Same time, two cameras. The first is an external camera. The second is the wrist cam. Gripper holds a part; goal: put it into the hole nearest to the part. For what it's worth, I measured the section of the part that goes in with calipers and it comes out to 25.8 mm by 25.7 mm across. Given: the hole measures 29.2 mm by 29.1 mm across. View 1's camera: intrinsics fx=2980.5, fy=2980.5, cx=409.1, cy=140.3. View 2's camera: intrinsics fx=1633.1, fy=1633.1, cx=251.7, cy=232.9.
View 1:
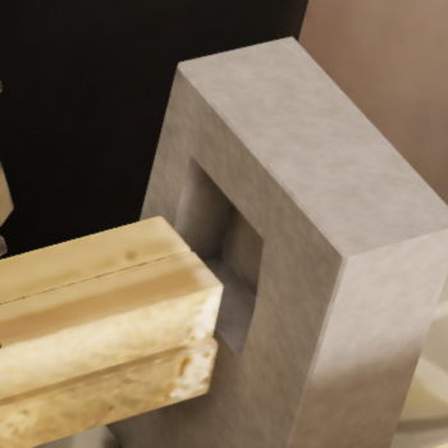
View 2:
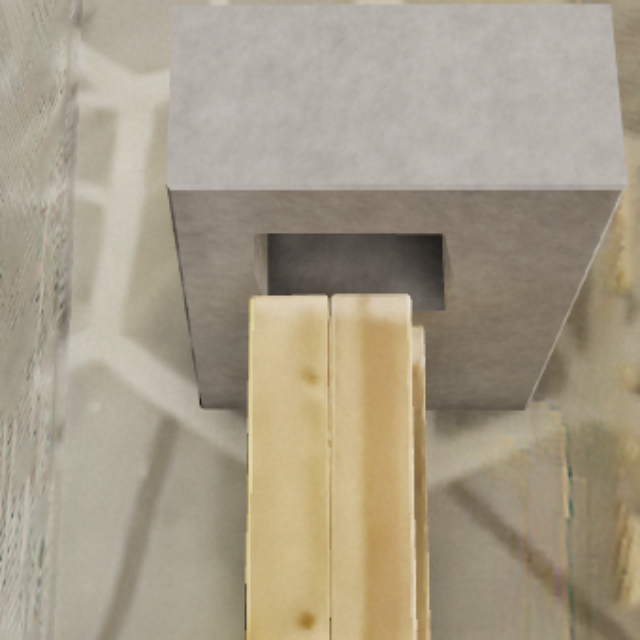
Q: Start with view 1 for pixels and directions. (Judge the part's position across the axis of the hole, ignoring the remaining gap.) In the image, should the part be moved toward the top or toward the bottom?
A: Top
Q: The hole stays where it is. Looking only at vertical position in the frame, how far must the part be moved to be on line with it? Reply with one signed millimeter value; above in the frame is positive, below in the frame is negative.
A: +7 mm
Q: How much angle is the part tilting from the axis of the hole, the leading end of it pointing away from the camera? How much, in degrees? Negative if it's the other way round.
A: -1
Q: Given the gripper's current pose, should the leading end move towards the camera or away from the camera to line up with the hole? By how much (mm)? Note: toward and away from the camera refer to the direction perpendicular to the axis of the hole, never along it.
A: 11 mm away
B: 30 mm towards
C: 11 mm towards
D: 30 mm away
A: C
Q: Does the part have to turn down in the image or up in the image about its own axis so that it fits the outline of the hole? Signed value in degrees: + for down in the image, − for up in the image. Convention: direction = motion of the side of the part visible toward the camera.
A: 3
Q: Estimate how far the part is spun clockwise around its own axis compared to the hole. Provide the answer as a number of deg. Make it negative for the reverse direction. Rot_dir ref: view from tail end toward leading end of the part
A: -3
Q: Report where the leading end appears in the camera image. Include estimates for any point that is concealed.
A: (186, 302)
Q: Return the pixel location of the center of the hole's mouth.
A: (215, 257)
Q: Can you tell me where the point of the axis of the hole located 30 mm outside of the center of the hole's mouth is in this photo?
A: (84, 293)
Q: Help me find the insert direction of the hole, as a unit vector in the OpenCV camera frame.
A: [0.79, -0.21, 0.58]
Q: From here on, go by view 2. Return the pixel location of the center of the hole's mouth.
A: (354, 274)
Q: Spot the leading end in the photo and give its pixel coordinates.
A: (339, 322)
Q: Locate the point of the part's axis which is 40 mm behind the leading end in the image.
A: (340, 587)
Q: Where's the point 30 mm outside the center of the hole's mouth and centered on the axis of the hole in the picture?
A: (357, 474)
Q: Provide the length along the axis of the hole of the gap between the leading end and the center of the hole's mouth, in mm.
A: 3 mm
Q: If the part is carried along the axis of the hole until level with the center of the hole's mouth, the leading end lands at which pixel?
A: (338, 305)
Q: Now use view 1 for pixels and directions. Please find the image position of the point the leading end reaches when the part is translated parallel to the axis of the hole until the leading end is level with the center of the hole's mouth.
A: (198, 299)
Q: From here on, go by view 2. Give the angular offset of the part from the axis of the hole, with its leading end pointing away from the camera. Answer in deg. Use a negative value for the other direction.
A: -1
